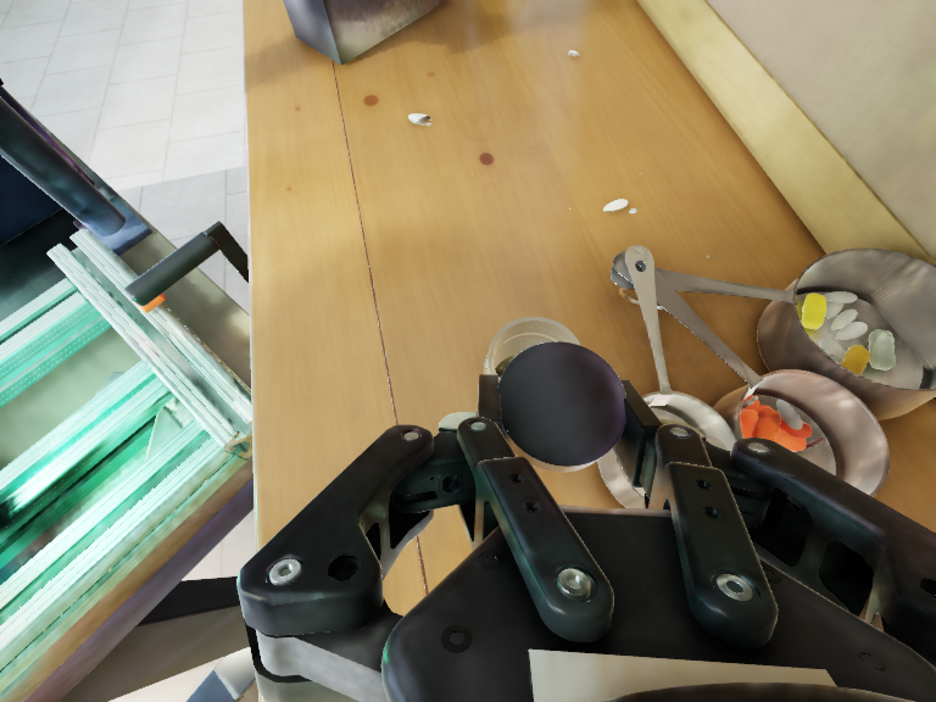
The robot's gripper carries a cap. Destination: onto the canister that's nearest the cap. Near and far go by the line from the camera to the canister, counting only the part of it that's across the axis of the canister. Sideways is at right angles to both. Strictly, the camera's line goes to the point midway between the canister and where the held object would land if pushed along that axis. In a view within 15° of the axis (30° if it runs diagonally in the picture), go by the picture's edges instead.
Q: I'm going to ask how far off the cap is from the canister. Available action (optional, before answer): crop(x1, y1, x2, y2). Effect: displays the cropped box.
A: crop(390, 250, 720, 580)
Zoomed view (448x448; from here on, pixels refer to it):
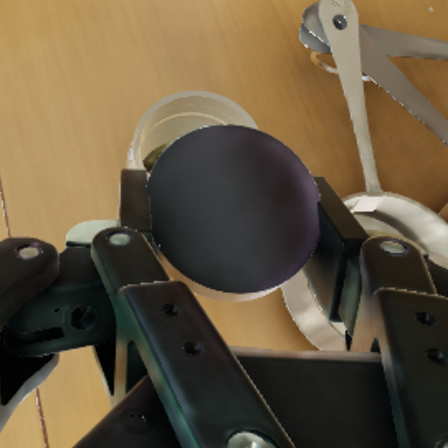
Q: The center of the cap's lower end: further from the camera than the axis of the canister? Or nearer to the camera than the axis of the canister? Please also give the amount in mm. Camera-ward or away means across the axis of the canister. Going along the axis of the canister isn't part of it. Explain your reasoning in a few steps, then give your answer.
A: Lower end at (224, 217), canister at (197, 146)
Gap along the axis ≈ 7.3 mm
Pushed straight on, it lands at (221, 225)
Its miss has a component of 67.0 px nearer to the camera
Scale that way ≈ 3.23 px/mm
Offset = 67.0 / 3.23 = 20.7 mm
Final answer: 20.7 mm nearer
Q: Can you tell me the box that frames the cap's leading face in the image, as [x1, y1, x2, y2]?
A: [141, 141, 308, 302]
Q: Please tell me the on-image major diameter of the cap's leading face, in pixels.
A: 171
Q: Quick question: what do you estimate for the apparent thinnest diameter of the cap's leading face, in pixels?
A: 156
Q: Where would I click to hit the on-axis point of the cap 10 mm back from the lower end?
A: (231, 205)
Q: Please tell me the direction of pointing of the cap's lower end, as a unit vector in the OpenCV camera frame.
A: [0.01, 0.42, 0.91]
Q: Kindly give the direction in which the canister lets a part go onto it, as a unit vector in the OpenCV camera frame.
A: [0.03, 0.44, 0.90]
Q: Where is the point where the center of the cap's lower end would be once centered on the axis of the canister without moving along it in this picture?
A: (200, 135)
